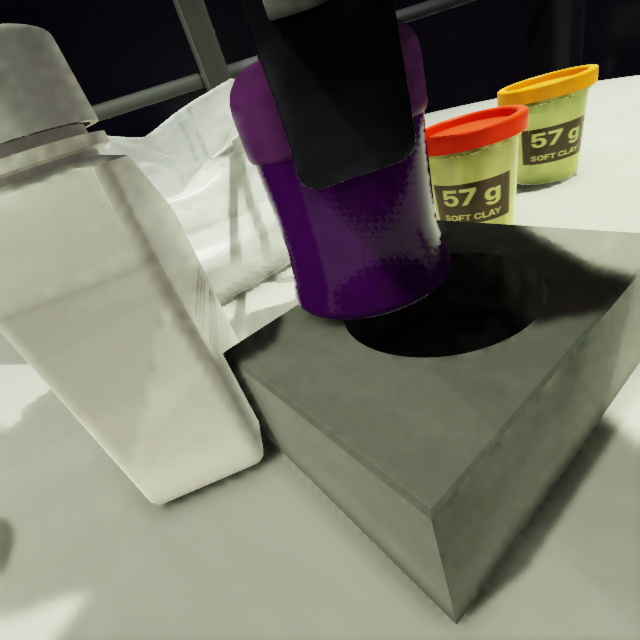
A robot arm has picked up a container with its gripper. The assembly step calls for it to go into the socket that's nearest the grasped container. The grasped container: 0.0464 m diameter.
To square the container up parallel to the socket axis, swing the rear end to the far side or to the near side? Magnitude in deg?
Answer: 0°

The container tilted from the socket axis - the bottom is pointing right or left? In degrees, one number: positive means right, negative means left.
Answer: 0

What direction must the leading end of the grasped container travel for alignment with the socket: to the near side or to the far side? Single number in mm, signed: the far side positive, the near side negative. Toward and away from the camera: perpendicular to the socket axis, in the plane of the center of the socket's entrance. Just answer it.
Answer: -15.4

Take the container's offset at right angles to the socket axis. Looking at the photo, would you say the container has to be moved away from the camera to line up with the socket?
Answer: No

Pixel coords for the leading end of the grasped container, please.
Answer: (370, 277)

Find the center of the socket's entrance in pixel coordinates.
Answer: (435, 295)

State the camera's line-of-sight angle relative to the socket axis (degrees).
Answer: 59°

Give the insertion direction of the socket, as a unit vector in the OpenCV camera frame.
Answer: [0.28, 0.82, 0.50]

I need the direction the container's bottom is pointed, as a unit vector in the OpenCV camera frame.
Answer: [0.28, 0.82, 0.50]

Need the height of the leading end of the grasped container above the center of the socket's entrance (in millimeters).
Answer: 1.5 mm

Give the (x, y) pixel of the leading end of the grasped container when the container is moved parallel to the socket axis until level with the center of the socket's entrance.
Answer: (371, 282)
